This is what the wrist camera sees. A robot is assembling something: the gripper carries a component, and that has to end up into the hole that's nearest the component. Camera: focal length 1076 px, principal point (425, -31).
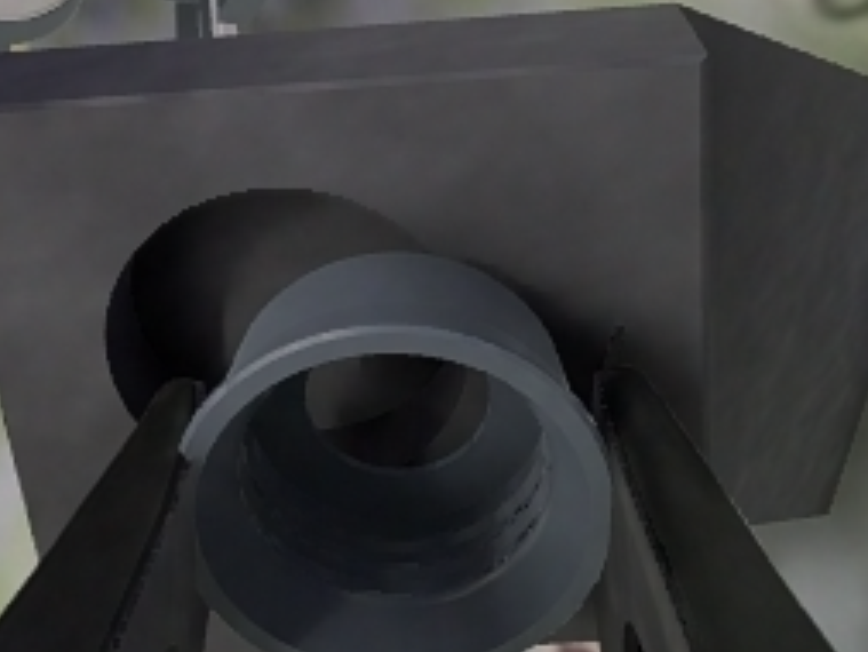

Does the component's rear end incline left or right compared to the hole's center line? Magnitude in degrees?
Right, 1°
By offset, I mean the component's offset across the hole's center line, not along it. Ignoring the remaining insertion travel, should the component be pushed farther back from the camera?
No.
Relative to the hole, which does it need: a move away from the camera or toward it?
toward
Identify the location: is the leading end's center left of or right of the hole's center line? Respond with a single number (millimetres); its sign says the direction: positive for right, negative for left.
10.8
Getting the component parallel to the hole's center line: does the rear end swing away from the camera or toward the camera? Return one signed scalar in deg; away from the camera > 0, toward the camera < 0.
0
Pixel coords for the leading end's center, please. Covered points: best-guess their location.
(397, 391)
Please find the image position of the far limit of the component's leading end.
(378, 522)
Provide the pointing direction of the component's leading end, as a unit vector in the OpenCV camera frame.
[0.00, -0.30, 0.95]
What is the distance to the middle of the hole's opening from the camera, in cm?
10.8 cm
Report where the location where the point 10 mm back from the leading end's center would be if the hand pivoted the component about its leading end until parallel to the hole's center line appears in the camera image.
(393, 471)
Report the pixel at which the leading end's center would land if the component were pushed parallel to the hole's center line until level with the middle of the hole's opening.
(398, 381)
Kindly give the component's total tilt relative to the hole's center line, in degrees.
1°
